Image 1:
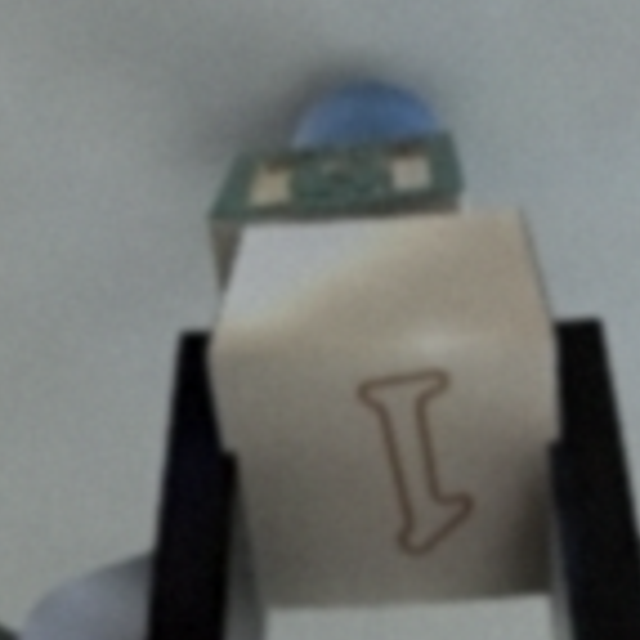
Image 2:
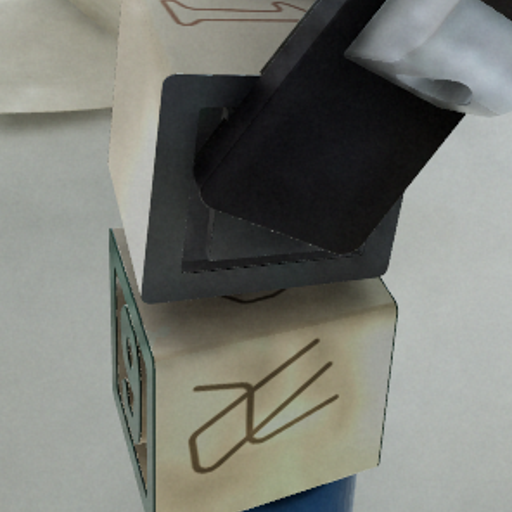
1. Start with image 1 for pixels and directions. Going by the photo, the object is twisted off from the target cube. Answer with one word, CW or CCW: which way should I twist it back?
CCW
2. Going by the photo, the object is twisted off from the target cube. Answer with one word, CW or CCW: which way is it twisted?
CW
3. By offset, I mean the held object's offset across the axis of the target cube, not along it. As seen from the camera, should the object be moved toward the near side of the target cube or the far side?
far
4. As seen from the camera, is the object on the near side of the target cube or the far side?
near
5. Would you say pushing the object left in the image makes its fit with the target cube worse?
No
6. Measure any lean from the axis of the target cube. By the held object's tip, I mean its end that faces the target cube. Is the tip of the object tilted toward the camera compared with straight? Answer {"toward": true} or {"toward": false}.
{"toward": true}
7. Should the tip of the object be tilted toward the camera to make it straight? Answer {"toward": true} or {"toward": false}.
{"toward": false}
